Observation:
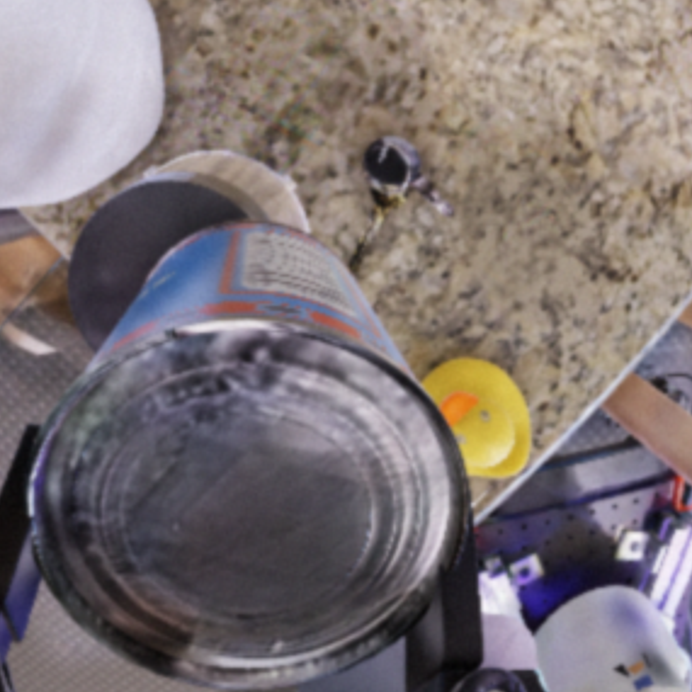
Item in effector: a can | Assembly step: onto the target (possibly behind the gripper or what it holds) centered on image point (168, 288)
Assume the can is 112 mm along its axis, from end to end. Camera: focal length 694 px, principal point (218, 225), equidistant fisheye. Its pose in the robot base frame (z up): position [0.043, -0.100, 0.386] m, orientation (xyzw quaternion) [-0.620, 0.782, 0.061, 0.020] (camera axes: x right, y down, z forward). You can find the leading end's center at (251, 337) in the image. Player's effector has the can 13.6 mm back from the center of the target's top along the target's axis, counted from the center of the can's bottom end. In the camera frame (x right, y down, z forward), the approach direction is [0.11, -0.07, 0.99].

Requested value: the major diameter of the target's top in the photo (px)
213
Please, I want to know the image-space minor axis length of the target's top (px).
206
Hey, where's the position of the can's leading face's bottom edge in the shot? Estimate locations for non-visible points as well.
(250, 444)
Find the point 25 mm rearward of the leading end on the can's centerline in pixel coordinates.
(251, 364)
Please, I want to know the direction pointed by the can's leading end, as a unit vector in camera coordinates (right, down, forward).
[0.05, -0.14, 0.99]
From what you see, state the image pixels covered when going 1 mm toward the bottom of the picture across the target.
2.9
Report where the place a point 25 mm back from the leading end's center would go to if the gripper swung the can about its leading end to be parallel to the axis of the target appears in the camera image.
(246, 358)
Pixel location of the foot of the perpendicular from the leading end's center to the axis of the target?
(160, 295)
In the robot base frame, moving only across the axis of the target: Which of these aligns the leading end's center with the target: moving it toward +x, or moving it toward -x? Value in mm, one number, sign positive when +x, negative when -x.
19.4
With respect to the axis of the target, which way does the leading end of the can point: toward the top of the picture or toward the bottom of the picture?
Up
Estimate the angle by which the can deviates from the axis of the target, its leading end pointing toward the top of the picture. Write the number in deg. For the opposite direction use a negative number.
4
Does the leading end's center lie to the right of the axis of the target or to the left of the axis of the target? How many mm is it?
28.8 mm right
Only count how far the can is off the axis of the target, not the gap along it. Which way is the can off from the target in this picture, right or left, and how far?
Right, 28.8 mm
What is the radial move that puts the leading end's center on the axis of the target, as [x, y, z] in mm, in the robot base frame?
[19.4, 25.0, 0.0]
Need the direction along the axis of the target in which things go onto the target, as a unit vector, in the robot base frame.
[0.00, 0.00, -1.00]
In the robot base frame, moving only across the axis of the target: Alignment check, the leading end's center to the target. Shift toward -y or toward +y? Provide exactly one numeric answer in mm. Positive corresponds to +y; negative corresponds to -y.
25.0
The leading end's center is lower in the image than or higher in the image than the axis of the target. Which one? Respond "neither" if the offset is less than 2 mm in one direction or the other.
Lower
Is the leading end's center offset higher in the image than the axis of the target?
No
